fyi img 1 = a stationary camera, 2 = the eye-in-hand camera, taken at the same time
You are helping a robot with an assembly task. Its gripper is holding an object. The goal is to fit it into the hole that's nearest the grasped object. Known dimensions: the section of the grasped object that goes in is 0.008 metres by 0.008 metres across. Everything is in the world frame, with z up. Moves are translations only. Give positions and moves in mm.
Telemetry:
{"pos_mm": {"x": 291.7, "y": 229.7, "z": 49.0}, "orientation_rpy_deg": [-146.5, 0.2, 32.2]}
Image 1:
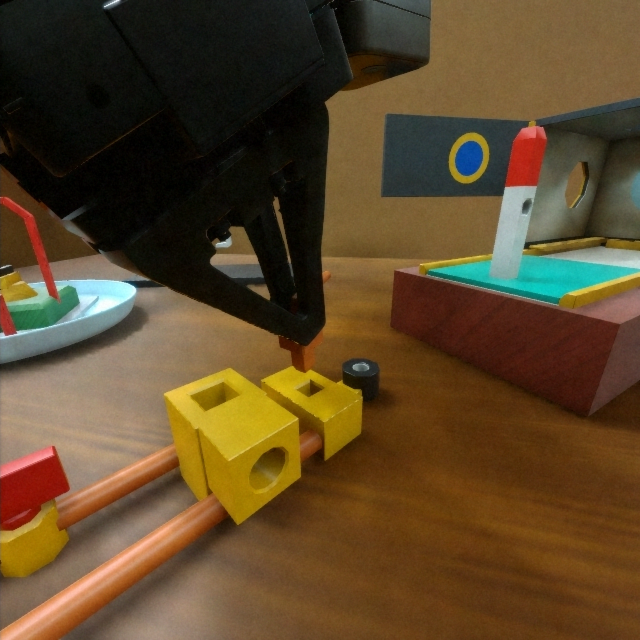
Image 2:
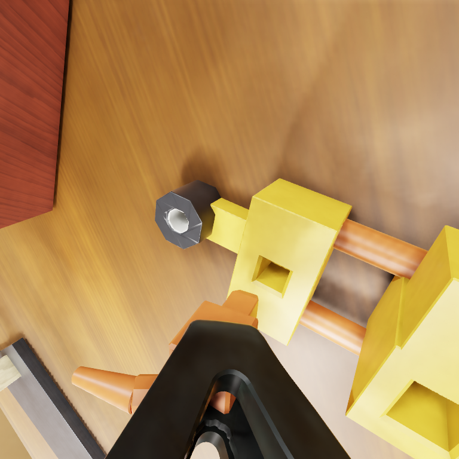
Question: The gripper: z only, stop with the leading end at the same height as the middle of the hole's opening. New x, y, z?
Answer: {"x": 291.7, "y": 229.7, "z": 42.9}
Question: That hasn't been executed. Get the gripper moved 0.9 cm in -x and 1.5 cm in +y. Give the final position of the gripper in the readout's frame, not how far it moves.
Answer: {"x": 282.7, "y": 244.7, "z": 49.0}
